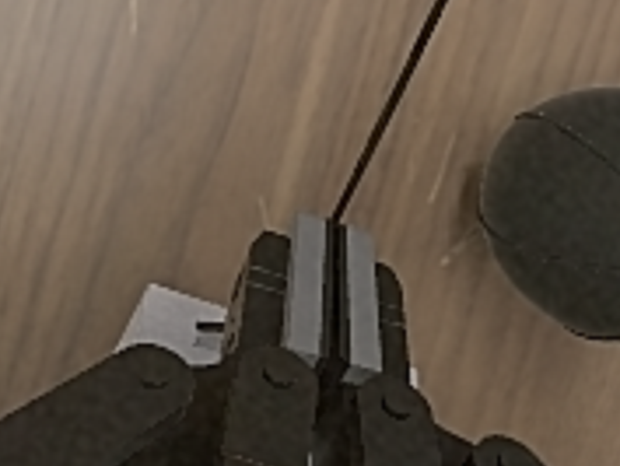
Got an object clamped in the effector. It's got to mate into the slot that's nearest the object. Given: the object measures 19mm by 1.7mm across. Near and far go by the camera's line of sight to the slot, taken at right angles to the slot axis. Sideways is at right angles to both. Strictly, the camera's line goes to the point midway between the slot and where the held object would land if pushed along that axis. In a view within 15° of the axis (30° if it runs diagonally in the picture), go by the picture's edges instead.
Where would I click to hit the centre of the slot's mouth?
(240, 354)
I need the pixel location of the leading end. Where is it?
(238, 333)
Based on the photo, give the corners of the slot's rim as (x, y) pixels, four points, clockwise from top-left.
(195, 335), (285, 363), (284, 373), (194, 345)
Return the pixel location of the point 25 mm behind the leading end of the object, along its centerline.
(277, 245)
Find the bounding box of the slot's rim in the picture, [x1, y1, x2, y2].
[194, 335, 285, 373]
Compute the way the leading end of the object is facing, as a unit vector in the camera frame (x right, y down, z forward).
[-0.33, 0.71, 0.62]
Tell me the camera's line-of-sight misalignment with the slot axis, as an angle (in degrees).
39.3
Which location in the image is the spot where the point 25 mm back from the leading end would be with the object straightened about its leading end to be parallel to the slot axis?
(285, 257)
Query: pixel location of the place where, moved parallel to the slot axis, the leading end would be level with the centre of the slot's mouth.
(228, 349)
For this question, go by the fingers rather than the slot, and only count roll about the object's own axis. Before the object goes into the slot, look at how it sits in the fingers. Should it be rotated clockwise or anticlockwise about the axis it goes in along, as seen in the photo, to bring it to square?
It should be rotated clockwise.
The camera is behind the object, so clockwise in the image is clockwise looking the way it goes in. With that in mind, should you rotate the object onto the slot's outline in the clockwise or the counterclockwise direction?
Rotate it in the clockwise direction.
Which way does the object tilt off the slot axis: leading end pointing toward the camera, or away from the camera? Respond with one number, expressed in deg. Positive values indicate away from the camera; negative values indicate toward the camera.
-4.0
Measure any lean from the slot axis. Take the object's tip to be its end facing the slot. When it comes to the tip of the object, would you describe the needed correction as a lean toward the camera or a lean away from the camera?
Away
